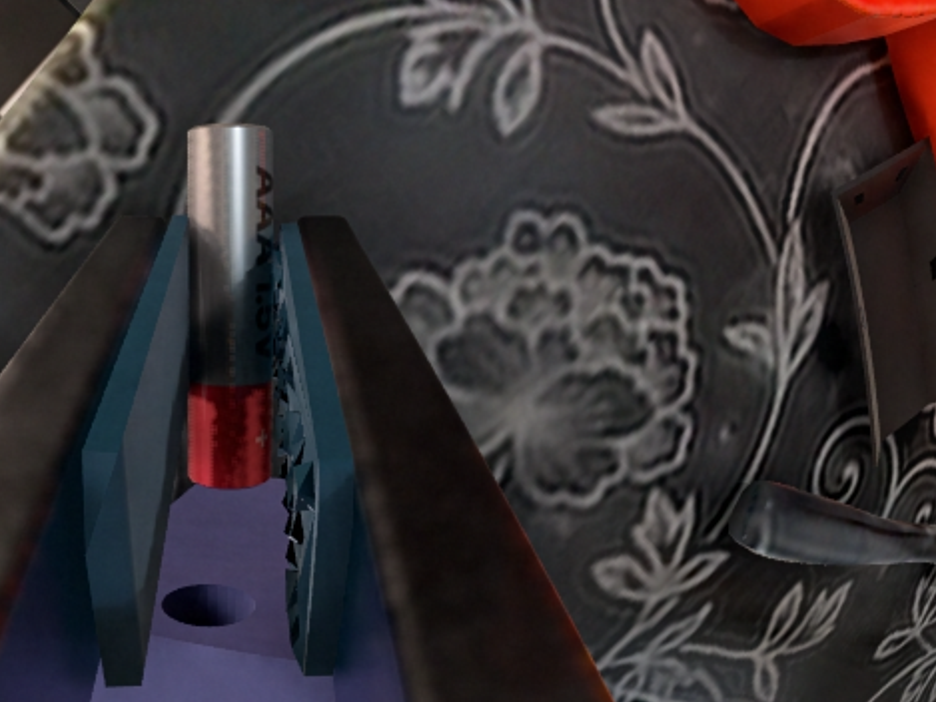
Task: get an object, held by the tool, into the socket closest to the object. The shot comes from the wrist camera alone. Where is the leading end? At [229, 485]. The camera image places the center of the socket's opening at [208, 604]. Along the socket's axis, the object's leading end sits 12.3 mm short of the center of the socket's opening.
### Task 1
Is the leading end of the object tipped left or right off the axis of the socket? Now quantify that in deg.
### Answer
Right, 1 degree
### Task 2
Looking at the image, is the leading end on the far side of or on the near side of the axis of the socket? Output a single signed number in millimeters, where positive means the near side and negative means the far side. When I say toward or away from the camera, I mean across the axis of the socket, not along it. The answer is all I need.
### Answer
-9.0
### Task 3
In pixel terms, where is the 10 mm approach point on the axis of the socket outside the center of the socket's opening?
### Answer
[208, 529]
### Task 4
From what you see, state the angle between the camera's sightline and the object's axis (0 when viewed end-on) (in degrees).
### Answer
70 degrees
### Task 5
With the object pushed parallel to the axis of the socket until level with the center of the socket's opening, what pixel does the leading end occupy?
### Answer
[228, 572]
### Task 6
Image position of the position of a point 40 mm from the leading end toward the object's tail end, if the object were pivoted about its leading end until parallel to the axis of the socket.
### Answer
[234, 162]
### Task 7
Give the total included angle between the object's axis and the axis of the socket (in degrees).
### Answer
1 degree
